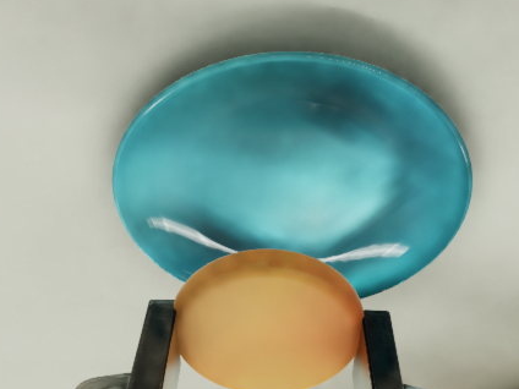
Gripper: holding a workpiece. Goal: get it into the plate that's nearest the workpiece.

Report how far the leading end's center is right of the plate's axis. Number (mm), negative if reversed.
-5.0

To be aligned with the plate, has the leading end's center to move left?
No

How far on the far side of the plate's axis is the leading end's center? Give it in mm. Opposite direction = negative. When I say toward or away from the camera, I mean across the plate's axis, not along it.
-1.0

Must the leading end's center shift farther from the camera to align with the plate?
Yes

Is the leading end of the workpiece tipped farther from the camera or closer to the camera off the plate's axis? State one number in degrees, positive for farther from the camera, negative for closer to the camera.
10

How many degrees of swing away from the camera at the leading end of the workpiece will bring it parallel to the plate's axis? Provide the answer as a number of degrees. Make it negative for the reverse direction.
-10

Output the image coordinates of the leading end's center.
[268, 314]

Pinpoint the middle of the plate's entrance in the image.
[290, 204]

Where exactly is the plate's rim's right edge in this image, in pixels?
[462, 210]

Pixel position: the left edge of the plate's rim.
[116, 199]

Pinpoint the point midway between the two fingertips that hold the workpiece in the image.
[267, 333]

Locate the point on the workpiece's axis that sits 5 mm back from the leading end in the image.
[267, 329]

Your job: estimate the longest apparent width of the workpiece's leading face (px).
184

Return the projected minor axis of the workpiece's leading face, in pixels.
129

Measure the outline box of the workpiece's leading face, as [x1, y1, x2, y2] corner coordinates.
[176, 244, 360, 374]

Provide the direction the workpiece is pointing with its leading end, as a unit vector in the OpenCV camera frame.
[0.00, -0.71, 0.71]

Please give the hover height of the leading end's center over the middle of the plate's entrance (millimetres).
38.3

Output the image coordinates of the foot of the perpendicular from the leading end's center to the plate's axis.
[288, 317]

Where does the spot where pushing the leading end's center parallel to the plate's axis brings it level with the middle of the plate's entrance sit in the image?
[272, 201]
